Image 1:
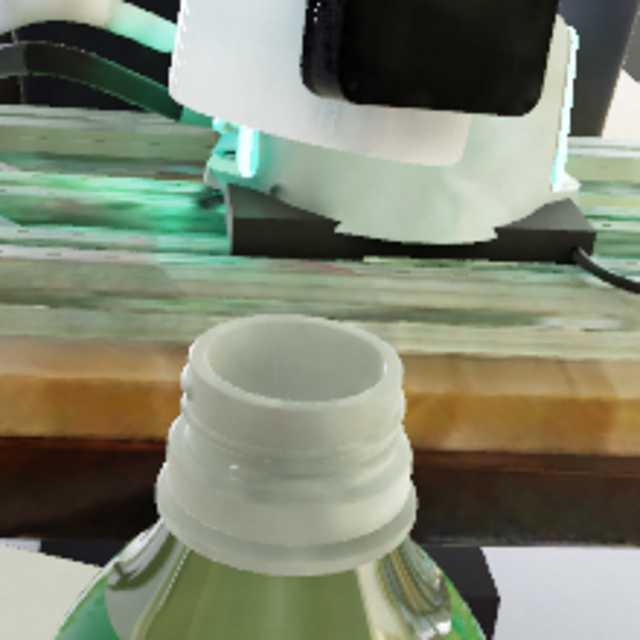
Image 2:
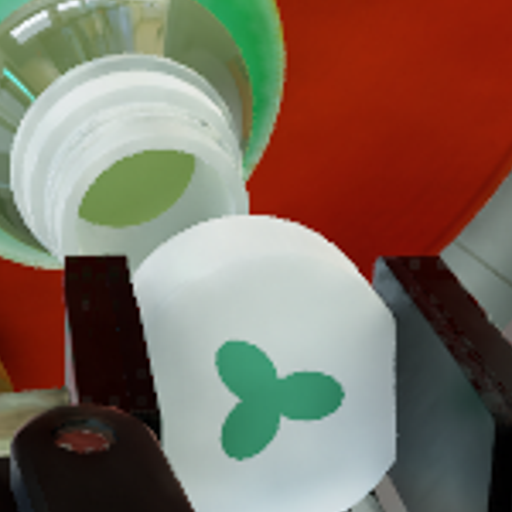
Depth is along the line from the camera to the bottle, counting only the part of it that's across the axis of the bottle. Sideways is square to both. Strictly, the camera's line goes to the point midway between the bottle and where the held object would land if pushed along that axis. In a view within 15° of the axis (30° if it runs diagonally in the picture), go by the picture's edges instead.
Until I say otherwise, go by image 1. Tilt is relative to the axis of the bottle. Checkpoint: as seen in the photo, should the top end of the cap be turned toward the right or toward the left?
left
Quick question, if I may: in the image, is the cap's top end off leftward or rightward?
It is off 7.7° rightward.
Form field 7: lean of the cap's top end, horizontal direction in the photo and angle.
Right, 7.7°
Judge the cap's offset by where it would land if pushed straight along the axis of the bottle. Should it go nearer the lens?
No
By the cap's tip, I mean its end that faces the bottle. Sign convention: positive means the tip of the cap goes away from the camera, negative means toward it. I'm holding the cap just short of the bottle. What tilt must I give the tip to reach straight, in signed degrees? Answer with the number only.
11.0
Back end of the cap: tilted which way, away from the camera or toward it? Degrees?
Away from the camera, 11.0°
